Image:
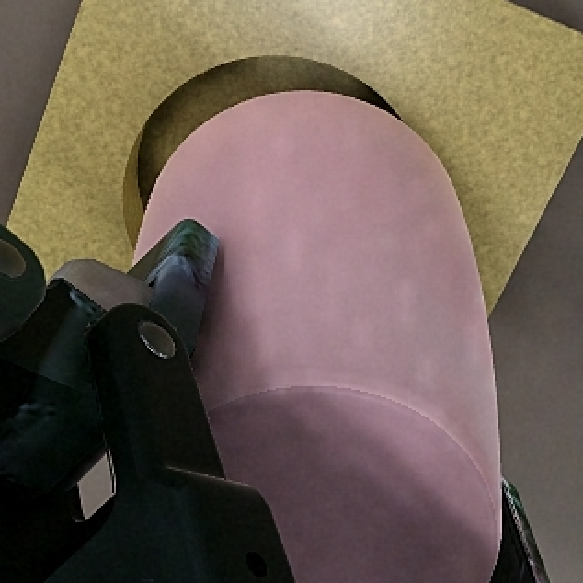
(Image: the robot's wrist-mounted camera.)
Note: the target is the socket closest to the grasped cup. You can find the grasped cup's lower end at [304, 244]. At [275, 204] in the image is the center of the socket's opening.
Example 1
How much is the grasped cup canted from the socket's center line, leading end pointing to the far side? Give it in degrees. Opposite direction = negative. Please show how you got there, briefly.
If it were straight, the grasped cup would be seen about 24° from end-on
It's seen about 24° from end-on
Its tail end leans 24 - 24 = 0°
Answer: 0
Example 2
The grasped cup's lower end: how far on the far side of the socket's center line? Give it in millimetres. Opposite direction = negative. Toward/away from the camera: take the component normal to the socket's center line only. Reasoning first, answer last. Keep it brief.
Leading end at [304, 244], socket at [275, 204]
Gap along the axis ≈ 17.7 mm
Pushed straight in, it lands at [302, 217]
Its miss has a component of 13.8 px to the far side
Scale that way ≈ 3.38 px/mm
Offset = 13.8 / 3.38 = 4.1 mm
Answer: 4.1
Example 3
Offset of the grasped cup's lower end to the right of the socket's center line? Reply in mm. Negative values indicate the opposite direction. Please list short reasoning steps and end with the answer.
Leading end at [304, 244], socket at [275, 204]
Gap along the axis ≈ 17.7 mm
Pushed straight in, it lands at [302, 217]
Its miss has a component of 26.7 px right
Scale that way ≈ 3.63 px/mm
Offset = 26.7 / 3.63 = 7.4 mm
Answer: 7.4
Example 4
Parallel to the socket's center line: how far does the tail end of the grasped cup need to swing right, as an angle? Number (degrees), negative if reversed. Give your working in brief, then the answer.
Leading end at [304, 244]
50 mm back along its center line: [306, 345]
If it were straight, that would be at [310, 347]
The difference has a component of 4.2 px left
At about 5.03 px/mm, that's 4.2 / 5.03 = 0.8 mm
Its tail end leans asin(0.8 / 50) = 1° that way, so its leading end points right
Answer: 1
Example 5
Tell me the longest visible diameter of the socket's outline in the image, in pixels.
303
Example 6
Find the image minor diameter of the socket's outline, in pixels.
282
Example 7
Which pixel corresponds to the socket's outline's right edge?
[426, 201]
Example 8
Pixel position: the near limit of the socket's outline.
[272, 55]
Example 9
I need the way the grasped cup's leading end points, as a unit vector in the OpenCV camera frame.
[-0.04, -0.28, 0.96]
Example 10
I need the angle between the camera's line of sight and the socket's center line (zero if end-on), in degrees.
21
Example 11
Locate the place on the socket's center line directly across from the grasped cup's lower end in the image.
[275, 230]
